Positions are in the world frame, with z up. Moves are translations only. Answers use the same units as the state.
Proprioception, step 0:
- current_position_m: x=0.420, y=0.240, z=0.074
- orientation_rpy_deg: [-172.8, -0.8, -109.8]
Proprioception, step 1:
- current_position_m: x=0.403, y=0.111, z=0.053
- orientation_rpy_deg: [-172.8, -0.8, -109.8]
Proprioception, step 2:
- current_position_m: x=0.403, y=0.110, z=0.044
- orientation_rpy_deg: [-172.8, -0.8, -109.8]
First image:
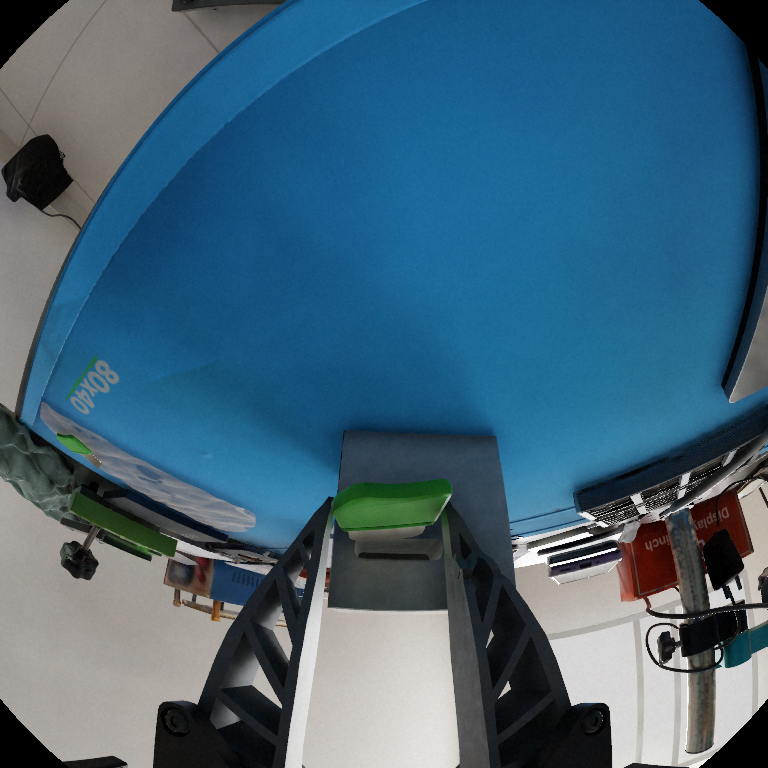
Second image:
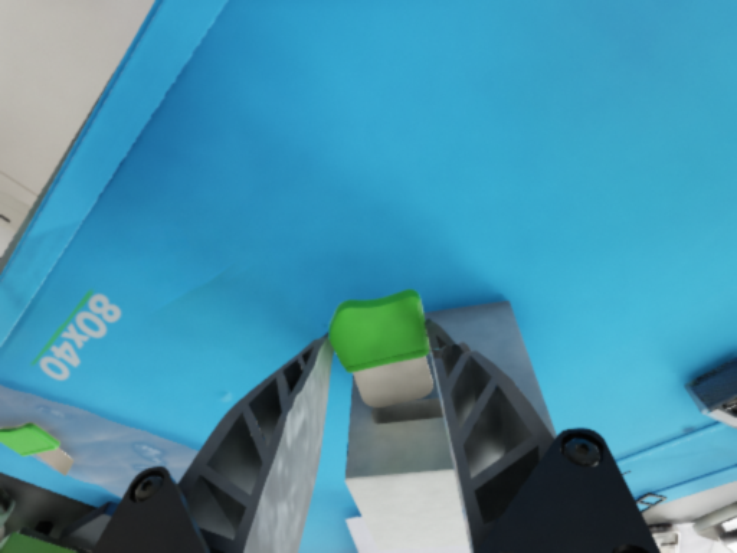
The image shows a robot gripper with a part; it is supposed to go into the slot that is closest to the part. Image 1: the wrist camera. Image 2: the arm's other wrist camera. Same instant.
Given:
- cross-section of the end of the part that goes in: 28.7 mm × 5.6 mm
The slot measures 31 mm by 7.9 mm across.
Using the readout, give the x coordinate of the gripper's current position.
0.403 m
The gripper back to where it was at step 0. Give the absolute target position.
x=0.420, y=0.240, z=0.074
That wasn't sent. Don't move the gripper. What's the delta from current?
x=0.000, y=0.000, z=0.000
